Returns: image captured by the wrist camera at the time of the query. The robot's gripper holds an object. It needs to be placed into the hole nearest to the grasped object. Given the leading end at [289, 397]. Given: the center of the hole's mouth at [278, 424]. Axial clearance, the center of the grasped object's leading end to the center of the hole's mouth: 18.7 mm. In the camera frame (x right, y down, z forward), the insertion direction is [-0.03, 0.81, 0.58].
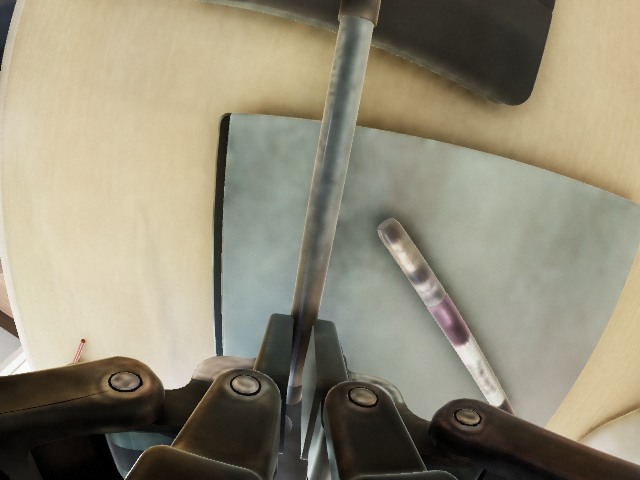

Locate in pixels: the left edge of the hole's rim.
[264, 426]
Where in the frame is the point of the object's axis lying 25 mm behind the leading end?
[298, 345]
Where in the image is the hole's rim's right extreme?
[292, 423]
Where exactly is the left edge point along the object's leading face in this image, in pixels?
[278, 398]
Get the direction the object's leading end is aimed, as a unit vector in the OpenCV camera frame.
[-0.17, 0.92, 0.35]
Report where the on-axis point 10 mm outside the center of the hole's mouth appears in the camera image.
[276, 415]
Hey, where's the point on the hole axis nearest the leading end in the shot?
[274, 405]
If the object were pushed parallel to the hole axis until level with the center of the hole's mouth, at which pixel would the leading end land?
[291, 417]
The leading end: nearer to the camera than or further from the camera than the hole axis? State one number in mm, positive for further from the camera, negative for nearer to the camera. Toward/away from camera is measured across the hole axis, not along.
+2
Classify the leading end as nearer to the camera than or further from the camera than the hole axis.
Further
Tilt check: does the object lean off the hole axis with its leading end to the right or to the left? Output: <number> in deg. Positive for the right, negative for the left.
-11
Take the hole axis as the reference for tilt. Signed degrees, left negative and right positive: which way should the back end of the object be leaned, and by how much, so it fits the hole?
-11°
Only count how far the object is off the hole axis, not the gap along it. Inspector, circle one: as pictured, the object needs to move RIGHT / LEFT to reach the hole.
Left
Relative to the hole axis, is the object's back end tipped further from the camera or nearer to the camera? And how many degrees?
13 degrees further
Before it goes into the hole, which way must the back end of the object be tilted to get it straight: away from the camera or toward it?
The back end must be tilted 13° toward the camera.
